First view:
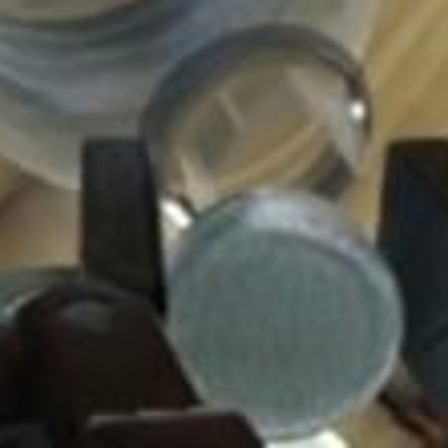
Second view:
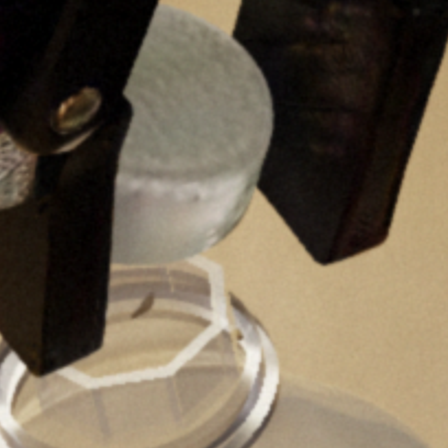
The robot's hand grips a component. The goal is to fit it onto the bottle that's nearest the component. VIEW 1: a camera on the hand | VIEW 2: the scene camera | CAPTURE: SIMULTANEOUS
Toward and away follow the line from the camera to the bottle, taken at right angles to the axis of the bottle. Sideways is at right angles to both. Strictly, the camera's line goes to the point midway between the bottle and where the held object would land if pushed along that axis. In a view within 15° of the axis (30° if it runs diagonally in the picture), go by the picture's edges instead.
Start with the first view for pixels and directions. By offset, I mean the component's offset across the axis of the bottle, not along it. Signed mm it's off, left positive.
8.2 mm
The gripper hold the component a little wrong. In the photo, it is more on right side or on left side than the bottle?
Left side
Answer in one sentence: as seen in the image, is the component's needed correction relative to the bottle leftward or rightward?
Its needed correction is rightward.
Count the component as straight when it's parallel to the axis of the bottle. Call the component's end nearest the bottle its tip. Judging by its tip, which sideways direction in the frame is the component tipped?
Right
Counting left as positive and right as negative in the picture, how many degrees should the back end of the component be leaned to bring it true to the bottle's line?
-2°
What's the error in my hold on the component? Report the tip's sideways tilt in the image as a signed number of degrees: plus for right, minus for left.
2°
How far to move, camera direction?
2.1 mm toward the camera.
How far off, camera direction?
2.1 mm too far from the camera.
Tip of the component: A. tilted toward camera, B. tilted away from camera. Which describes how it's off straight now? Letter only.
B
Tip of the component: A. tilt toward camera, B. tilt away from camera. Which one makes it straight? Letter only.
A
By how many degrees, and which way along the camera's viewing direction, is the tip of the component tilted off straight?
18° away from the camera
